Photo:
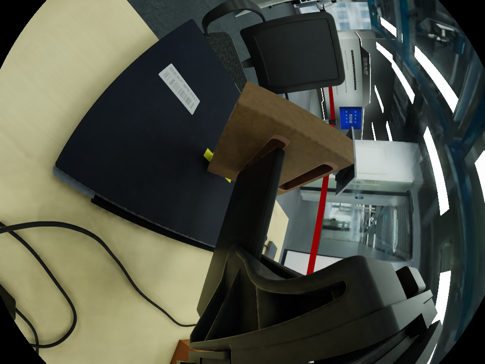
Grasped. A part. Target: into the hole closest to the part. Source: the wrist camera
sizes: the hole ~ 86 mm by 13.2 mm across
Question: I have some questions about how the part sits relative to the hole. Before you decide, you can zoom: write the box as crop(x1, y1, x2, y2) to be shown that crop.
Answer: crop(190, 130, 340, 280)
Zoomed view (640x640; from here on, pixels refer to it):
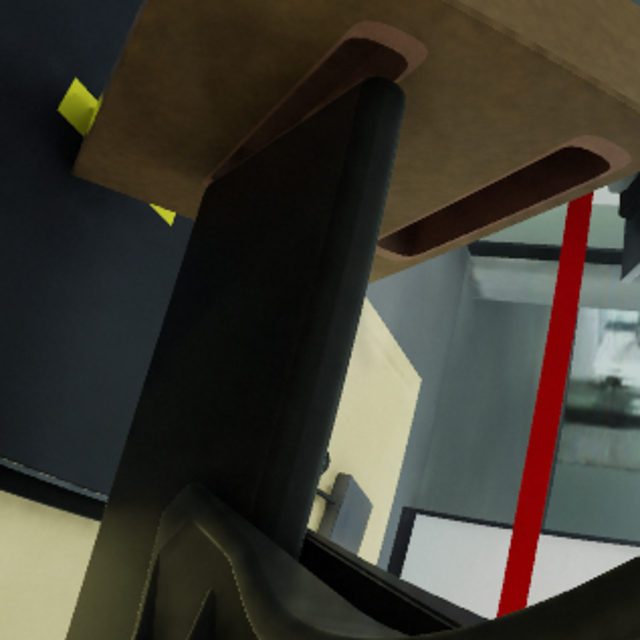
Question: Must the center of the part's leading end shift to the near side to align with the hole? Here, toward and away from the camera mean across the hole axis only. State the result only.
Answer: Yes
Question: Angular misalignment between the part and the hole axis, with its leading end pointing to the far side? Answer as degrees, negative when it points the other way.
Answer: +0.2
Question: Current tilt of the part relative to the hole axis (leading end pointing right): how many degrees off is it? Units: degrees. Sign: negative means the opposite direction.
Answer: +1.0
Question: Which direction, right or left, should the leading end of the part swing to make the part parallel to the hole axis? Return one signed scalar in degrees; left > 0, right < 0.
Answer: +1.0
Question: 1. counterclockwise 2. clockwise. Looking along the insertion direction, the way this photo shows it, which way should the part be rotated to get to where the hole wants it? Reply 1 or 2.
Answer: 1
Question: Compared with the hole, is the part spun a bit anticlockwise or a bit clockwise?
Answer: clockwise
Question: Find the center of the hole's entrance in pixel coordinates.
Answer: (292, 132)
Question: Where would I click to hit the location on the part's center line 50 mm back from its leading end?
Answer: (231, 351)
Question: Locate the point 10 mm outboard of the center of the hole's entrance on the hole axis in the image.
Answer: (281, 171)
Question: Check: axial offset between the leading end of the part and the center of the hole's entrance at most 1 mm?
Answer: Yes
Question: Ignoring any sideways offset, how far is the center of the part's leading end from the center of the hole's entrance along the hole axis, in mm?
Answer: 0.6 mm
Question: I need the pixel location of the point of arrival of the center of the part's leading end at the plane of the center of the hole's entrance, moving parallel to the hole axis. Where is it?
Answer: (291, 138)
